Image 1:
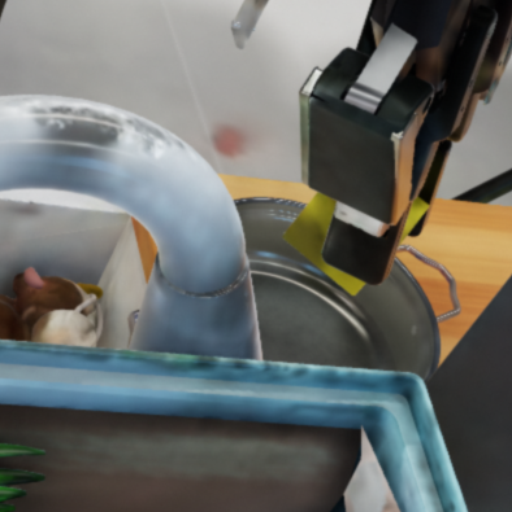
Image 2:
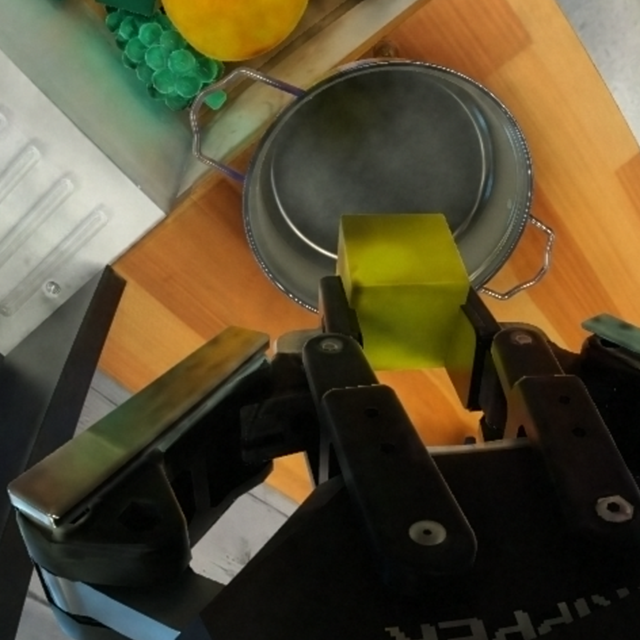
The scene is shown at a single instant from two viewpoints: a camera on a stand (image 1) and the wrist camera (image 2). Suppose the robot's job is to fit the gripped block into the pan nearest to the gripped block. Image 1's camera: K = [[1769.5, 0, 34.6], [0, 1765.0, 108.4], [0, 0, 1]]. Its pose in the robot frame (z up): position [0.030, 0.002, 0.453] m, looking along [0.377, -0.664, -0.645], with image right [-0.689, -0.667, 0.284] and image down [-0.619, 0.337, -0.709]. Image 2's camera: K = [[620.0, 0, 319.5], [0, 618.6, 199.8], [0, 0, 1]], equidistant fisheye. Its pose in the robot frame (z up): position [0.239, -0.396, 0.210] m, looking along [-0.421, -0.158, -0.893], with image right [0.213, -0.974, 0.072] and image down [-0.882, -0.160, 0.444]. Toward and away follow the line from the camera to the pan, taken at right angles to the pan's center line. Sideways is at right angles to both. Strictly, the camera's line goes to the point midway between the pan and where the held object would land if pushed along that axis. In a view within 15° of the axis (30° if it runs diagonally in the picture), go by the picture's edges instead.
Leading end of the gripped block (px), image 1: (333, 246)
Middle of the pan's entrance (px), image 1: (309, 300)
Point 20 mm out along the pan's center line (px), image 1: (331, 263)
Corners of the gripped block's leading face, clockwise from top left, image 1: (315, 197), (386, 254), (353, 297), (280, 237)
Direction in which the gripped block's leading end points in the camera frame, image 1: [-0.39, 0.64, 0.67]
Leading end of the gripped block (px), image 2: (386, 257)
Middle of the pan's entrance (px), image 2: (393, 207)
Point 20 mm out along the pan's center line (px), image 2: (405, 237)
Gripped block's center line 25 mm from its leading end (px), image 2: (402, 320)
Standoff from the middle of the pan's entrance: 33.8 mm
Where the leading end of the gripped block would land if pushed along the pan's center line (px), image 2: (369, 203)
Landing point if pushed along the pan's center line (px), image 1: (295, 310)

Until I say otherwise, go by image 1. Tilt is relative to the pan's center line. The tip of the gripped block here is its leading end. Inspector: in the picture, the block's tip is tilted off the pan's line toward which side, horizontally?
Left

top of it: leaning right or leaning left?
right

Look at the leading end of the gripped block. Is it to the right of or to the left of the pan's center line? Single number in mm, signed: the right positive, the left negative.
-2.4

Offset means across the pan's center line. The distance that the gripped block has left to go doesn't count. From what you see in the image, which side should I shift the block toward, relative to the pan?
The right

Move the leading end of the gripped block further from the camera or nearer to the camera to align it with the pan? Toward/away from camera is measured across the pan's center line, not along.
Further
